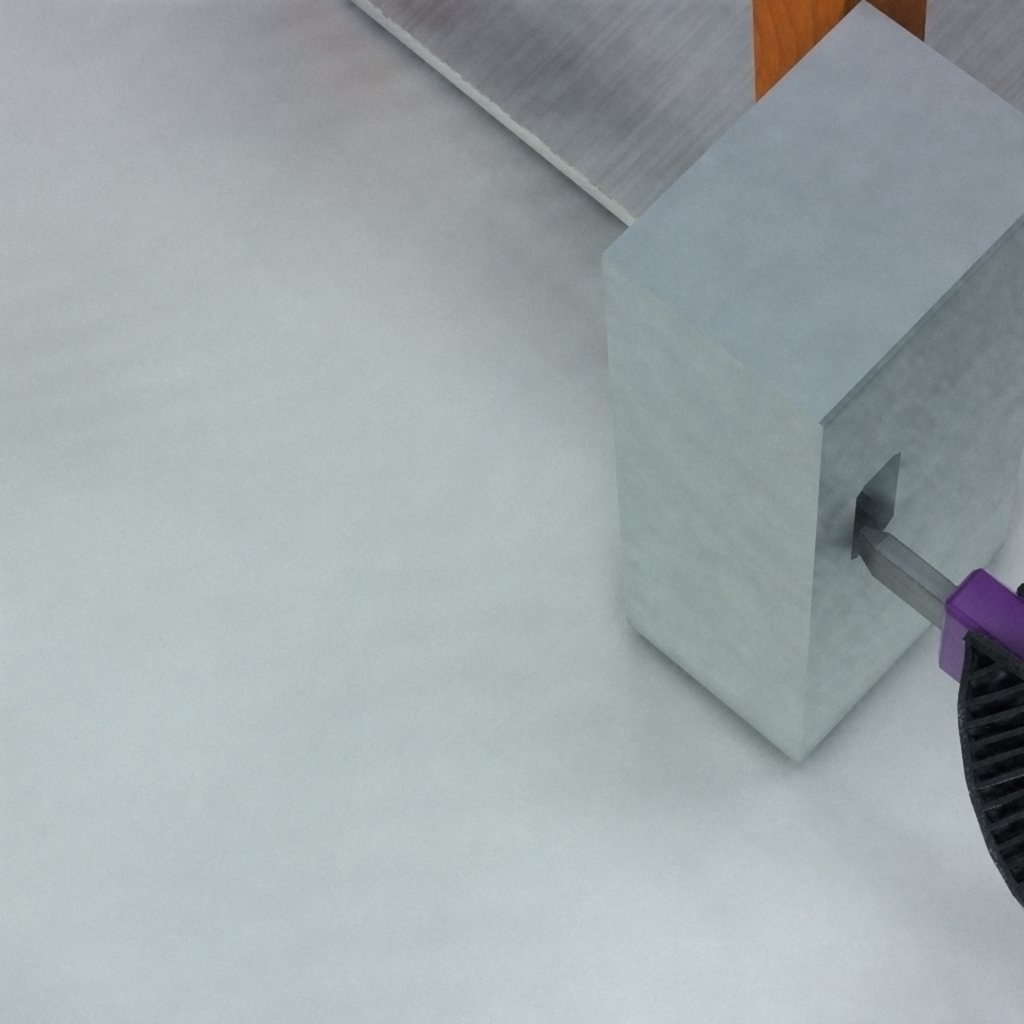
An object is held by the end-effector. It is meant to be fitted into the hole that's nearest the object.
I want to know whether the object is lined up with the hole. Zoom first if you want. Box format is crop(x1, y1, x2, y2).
crop(750, 390, 1000, 640)
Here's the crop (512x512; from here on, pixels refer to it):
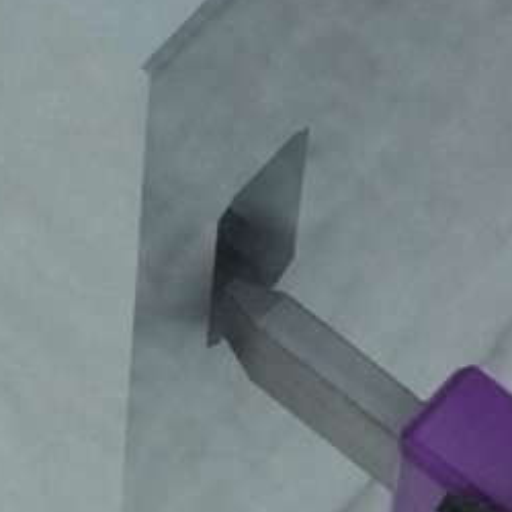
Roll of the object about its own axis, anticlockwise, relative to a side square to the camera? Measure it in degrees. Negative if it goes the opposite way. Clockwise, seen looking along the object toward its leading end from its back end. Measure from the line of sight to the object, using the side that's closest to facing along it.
-19
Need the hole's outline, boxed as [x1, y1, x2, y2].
[205, 117, 310, 358]
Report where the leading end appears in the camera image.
(225, 303)
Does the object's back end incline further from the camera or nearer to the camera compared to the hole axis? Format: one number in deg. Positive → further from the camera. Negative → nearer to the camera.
0
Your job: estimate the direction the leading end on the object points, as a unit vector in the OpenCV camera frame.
[-0.73, -0.60, 0.33]
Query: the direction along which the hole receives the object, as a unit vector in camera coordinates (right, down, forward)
[-0.73, -0.60, 0.33]
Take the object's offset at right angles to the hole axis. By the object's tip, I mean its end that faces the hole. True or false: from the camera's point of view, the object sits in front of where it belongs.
False
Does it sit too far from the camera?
Yes.
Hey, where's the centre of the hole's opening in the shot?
(256, 240)
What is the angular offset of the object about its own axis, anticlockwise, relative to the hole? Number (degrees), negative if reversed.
+1
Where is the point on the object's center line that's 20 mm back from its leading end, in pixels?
(442, 475)
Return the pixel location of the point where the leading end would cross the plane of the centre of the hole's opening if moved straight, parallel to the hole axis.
(217, 297)
